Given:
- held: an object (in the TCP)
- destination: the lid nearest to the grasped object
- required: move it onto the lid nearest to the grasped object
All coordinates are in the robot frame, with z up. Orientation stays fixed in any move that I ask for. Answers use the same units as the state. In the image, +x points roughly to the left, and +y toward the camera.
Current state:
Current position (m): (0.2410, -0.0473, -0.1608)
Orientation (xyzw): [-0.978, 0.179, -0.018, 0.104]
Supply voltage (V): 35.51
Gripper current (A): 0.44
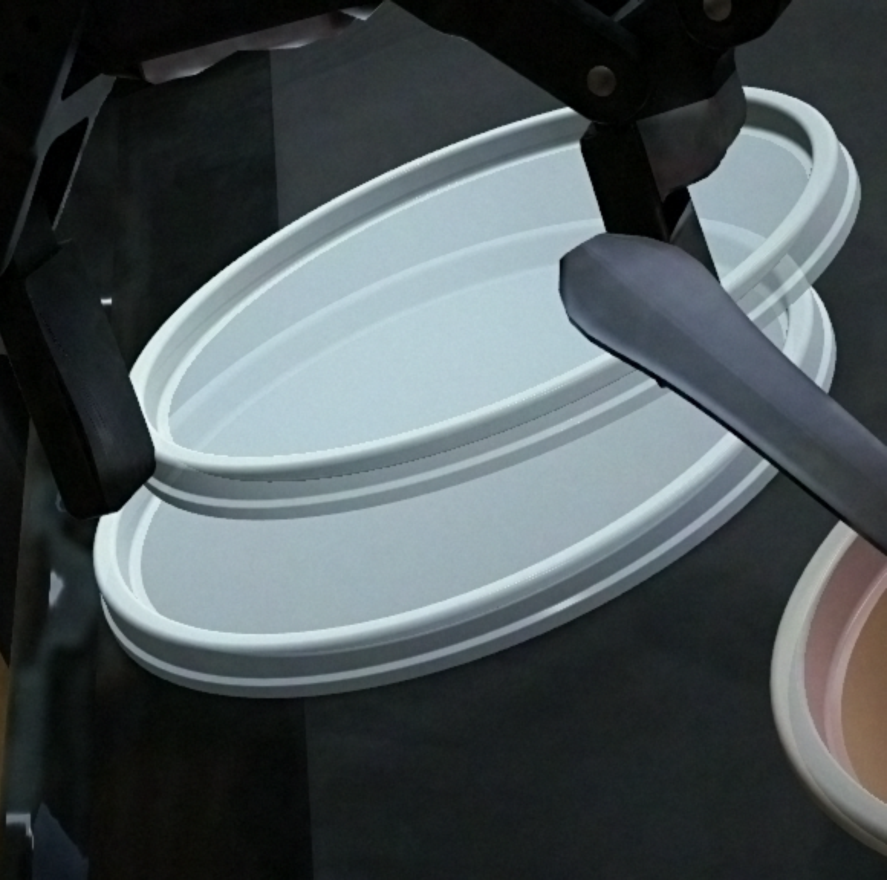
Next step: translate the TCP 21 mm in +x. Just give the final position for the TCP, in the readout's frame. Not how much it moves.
(0.2620, -0.0473, -0.1608)

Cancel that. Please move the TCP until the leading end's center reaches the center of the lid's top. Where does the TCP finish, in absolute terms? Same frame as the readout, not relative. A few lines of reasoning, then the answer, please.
Now at (0.2410, -0.0473, -0.1608)
Move by (0.0125, 0.0116, -0.0083)
x: 0.2410 + 0.0125 = 0.2535
y: -0.0473 + 0.0116 = -0.0357
z: -0.1608 - 0.0083 = -0.1691
Answer: (0.2535, -0.0357, -0.1691)
